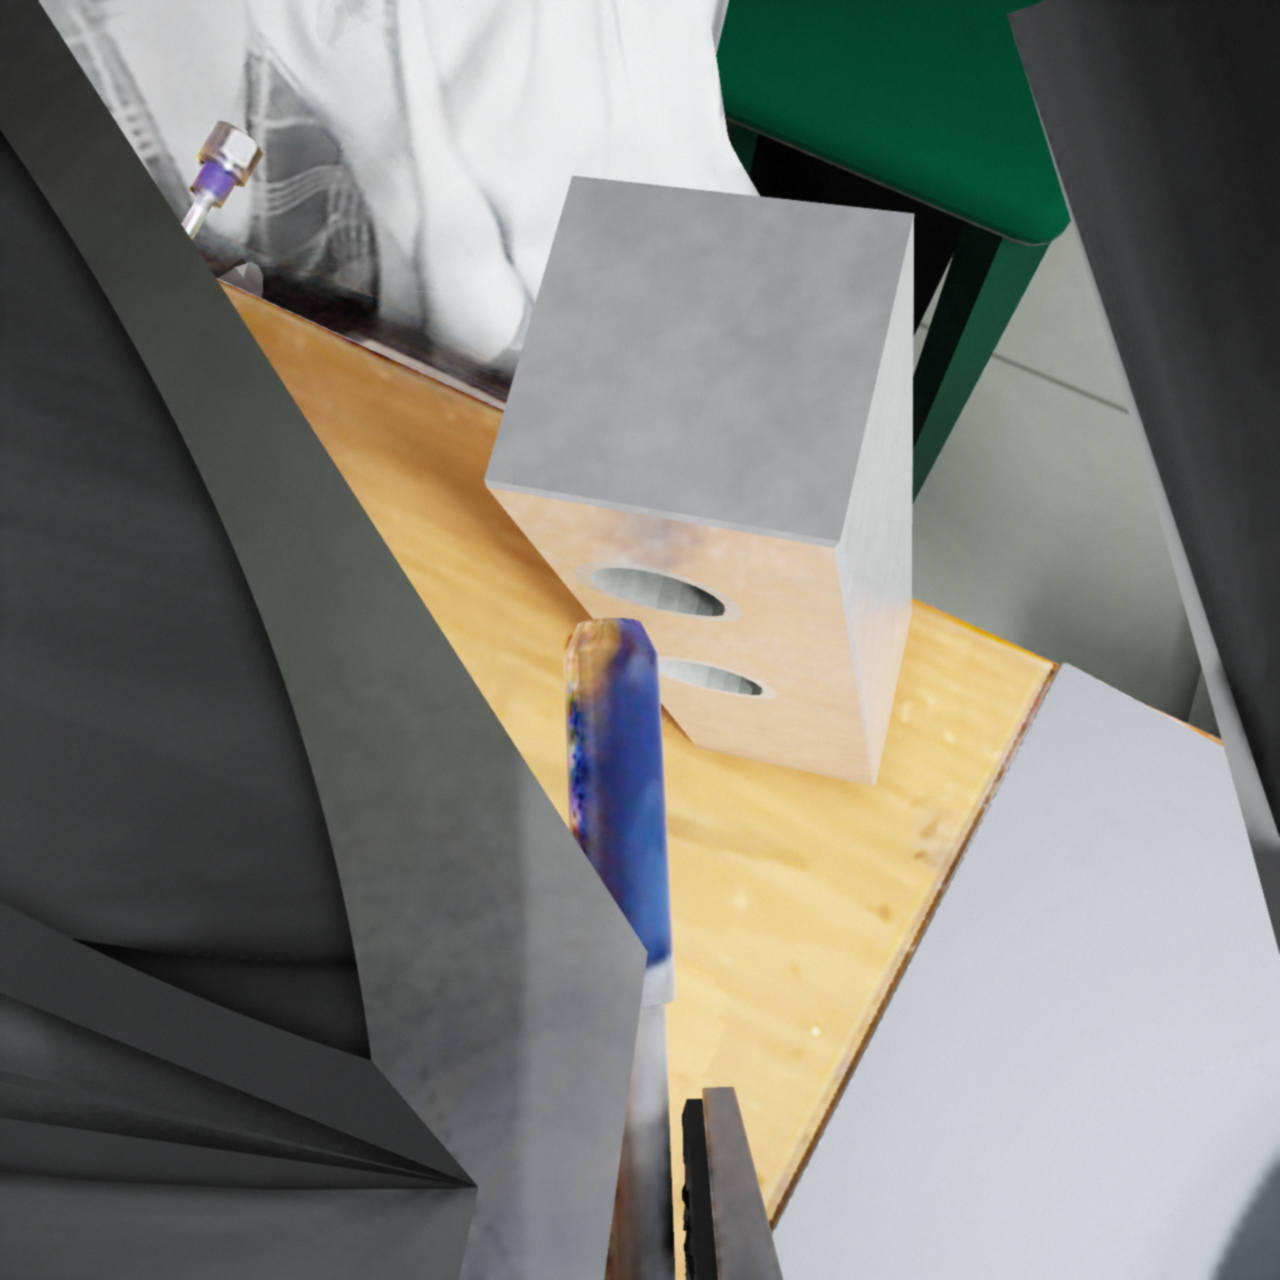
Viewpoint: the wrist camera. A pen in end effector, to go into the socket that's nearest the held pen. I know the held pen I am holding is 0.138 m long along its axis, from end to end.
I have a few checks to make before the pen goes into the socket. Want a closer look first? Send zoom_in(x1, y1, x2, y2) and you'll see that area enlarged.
zoom_in(360, 440, 940, 1020)
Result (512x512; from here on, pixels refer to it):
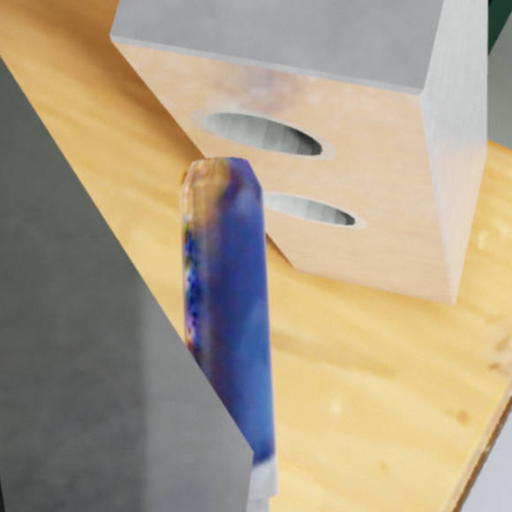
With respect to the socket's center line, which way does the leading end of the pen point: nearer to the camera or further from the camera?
nearer
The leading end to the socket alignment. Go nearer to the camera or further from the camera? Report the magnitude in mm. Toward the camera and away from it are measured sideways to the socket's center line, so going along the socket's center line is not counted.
nearer, 0.5 mm
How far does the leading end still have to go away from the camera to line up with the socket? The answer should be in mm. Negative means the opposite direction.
-0.5
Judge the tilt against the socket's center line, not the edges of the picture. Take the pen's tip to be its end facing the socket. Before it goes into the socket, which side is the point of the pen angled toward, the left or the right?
It's angled toward the left.
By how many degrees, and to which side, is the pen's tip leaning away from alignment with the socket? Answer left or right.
16.5 degrees, left
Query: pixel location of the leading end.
(220, 160)
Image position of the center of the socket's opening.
(263, 135)
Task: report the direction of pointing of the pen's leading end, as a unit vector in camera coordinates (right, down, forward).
[-0.04, -0.99, 0.12]
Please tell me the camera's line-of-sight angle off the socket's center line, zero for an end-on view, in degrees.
75.6°
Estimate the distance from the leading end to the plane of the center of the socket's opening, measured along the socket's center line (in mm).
5.1 mm
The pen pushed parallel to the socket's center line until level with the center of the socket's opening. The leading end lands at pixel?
(229, 127)
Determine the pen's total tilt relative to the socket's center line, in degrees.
17.1°
